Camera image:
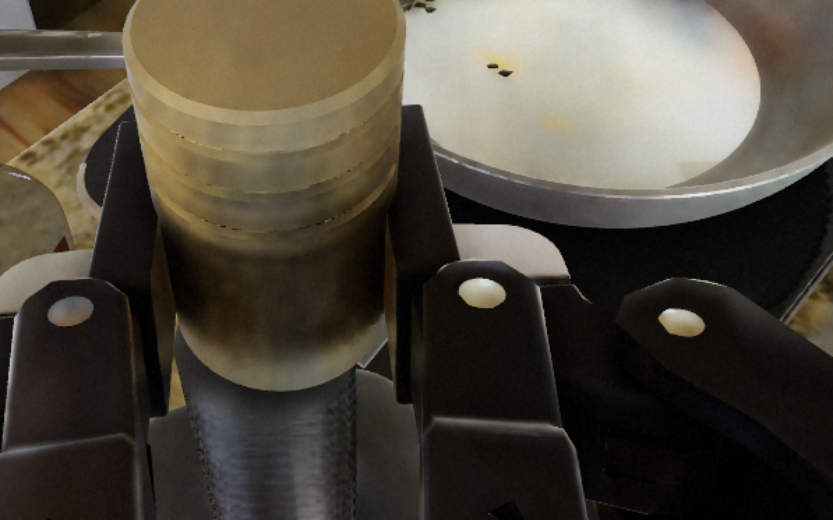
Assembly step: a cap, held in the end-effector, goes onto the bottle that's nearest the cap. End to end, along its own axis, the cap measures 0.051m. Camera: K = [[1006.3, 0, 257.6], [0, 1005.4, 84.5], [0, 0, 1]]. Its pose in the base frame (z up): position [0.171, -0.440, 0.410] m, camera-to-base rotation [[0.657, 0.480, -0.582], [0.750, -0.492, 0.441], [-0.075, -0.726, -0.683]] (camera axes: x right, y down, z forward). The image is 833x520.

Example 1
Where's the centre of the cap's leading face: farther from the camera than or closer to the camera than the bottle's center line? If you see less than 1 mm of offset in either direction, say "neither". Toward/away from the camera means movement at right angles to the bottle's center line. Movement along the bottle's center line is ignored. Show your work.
Bottom at (281, 297), bottle at (264, 339)
Gap along the axis ≈ 18.0 mm
Pushed straight on, it lands at (288, 365)
Its miss has a component of 28.1 px closer to the camera
Scale that way ≈ 5.59 px/mm
Offset = 28.1 / 5.59 = 5.0 mm
=> closer

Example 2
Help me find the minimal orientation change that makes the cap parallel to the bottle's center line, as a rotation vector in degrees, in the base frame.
[1, 0, 0]

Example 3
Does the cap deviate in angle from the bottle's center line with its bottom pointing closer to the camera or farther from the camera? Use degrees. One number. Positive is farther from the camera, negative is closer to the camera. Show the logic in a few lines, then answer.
If it were straight, the cap would be seen about 35° from end-on
It's seen about 36° from end-on
Its tail end leans 36 - 35 = 1° farther from the camera, so its bottom points closer to the camera
=> -1

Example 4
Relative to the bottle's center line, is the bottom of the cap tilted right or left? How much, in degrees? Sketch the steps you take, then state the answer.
Bottom at (281, 297)
50 mm back along its center line: (263, 26)
If it were straight, that would be at (253, 30)
The difference has a component of 10.2 px right
At about 9.15 px/mm, that's 10.2 / 9.15 = 1.1 mm
Its tail end leans asin(1.1 / 50) = 1° that way, so its bottom points left
=> left, 1°

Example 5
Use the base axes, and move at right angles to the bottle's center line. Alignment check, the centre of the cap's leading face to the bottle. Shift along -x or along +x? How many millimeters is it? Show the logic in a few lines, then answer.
Move right ≈ -3.2 mm, along [0.59, 0.81, 0.00]
Move farther from the camera ≈ 5.0 mm, along [-0.81, 0.59, 0.00]
x: -3.2 × 0.59 + 5.0 × -0.81 = -5.9 mm
=> -x, 5.9 mm

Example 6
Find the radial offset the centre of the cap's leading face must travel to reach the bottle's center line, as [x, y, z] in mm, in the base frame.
[-6.0, 0.4, 0.0]

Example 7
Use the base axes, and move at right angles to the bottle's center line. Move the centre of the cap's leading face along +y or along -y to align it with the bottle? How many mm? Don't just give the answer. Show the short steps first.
Move right ≈ -3.2 mm, along [0.59, 0.81, 0.00]
Move farther from the camera ≈ 5.0 mm, along [-0.81, 0.59, 0.00]
y: -3.2 × 0.81 + 5.0 × 0.59 = 0.4 mm
=> +y, 0.4 mm
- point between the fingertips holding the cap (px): (275, 172)
